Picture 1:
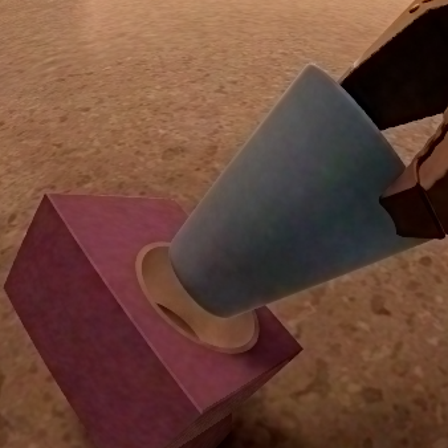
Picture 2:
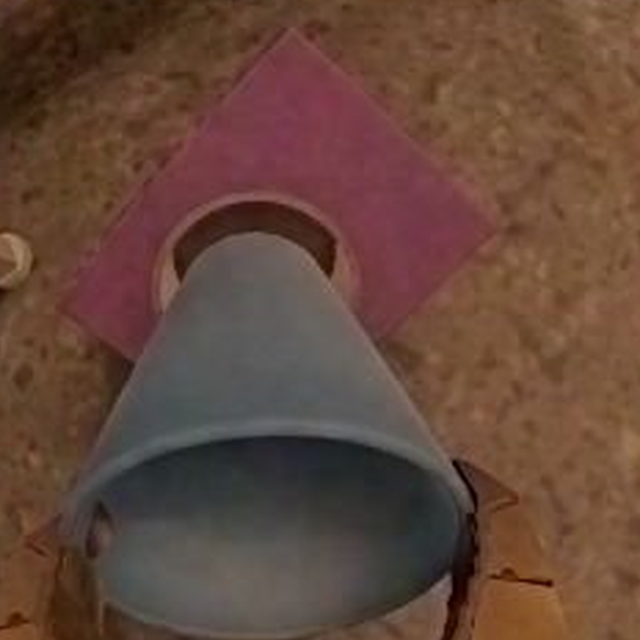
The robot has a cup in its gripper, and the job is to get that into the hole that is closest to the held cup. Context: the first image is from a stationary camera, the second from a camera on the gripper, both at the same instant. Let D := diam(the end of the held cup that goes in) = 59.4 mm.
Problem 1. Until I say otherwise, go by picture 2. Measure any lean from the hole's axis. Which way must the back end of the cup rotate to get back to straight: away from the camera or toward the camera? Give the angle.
Toward the camera, 13°

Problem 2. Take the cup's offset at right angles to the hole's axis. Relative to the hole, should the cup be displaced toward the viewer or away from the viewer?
Away from the viewer

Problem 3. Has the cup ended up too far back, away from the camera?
No
